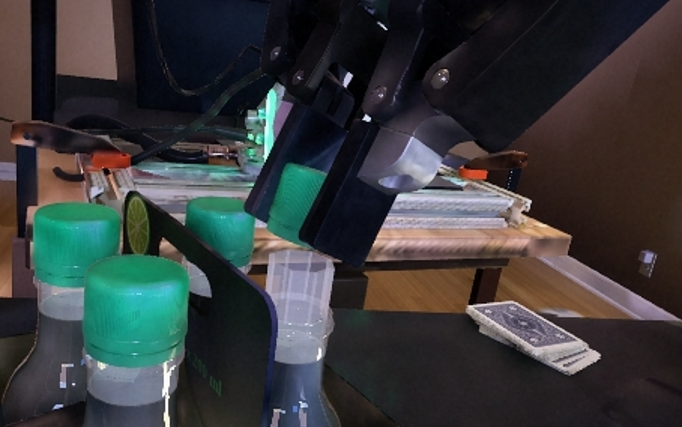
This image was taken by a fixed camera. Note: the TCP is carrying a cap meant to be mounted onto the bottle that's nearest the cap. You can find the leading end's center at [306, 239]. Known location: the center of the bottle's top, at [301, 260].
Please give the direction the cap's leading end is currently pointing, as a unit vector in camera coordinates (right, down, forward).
[-0.30, 0.94, 0.16]
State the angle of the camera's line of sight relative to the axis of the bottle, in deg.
70 degrees
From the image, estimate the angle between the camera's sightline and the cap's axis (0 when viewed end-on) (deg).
81 degrees
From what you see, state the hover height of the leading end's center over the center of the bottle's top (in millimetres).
6.9 mm
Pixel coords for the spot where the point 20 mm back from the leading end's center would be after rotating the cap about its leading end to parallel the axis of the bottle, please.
[314, 175]
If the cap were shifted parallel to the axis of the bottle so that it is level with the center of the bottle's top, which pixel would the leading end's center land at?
[303, 261]
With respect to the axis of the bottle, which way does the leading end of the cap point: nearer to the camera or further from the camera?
nearer
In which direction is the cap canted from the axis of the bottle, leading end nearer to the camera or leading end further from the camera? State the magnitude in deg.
nearer, 8 degrees
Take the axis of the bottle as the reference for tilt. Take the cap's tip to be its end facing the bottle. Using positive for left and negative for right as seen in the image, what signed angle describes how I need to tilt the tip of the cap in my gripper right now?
-10°
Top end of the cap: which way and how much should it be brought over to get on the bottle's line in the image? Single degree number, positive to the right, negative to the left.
-10°
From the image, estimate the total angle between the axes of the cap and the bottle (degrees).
13 degrees
